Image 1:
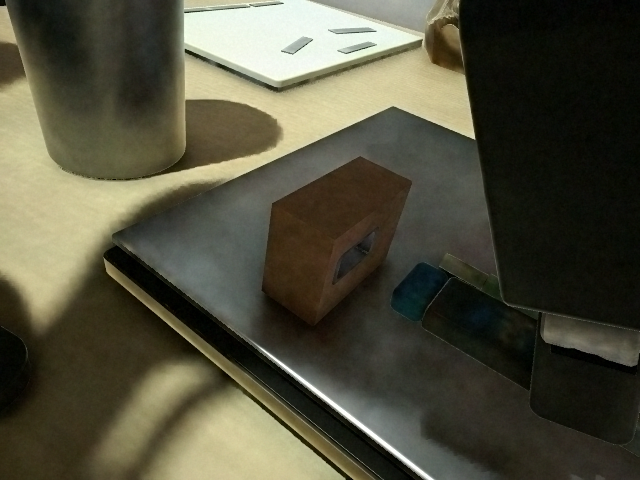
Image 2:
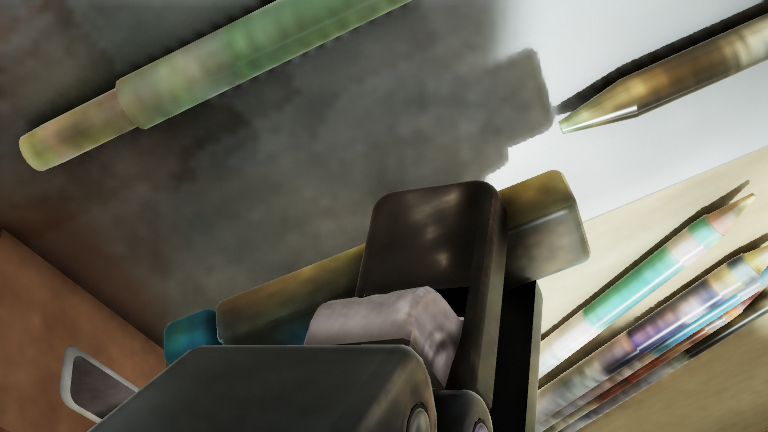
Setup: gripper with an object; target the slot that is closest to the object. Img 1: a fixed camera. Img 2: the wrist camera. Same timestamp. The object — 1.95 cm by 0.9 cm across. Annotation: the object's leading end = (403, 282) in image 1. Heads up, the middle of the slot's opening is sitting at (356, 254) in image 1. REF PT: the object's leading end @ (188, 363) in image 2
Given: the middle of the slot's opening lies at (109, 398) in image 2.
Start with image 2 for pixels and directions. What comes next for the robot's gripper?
Roll the object 4° clockwise, as seen from its rear end. Then slide it straight in.
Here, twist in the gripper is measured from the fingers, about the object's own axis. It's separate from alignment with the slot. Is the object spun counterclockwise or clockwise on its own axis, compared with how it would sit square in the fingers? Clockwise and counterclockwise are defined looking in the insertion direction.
Counterclockwise
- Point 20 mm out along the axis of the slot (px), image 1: (409, 285)
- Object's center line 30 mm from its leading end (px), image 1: (495, 333)
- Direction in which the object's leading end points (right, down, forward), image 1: [-0.79, -0.45, 0.41]
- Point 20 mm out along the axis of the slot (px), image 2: (199, 359)
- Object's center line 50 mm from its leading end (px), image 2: (436, 268)
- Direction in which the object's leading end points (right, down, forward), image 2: [-0.91, 0.37, 0.17]
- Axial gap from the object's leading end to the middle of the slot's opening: 18 mm
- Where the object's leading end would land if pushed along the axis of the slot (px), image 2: (108, 397)
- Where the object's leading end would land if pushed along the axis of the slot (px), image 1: (356, 254)
